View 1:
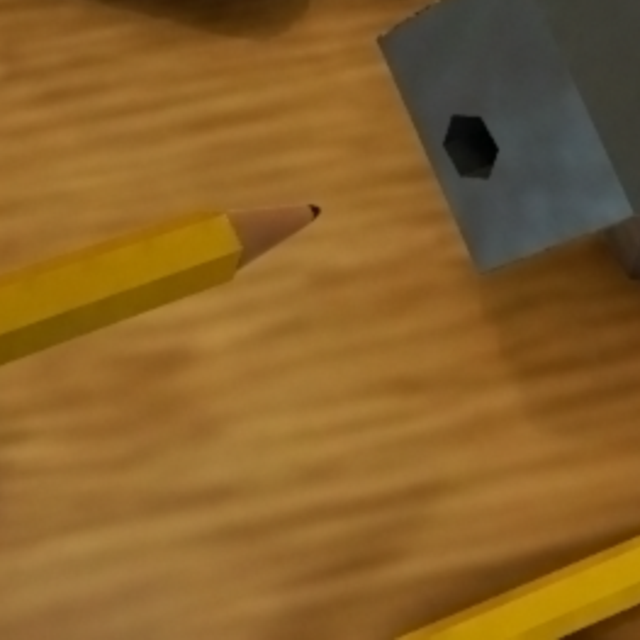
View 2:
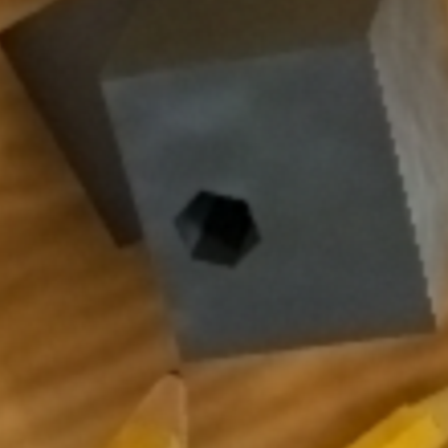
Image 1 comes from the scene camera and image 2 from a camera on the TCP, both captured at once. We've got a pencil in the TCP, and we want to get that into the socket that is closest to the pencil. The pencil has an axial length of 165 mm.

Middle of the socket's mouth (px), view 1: [470, 147]
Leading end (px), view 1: [318, 209]
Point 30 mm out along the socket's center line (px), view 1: [280, 218]
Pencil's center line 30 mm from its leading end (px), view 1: [90, 288]
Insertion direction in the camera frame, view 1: [0.75, -0.21, 0.63]
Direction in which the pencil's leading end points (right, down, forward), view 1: [0.73, -0.17, 0.67]
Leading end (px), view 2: [175, 374]
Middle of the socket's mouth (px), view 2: [217, 229]
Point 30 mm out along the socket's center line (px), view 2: [148, 394]
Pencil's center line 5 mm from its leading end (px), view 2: [165, 403]
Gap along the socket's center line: 26 mm
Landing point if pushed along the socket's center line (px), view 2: [232, 233]
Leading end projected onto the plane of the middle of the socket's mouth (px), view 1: [480, 148]
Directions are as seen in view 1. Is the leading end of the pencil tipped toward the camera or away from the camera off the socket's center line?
Away
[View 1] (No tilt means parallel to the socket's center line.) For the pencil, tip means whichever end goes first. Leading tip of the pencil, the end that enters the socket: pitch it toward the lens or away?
Toward the lens
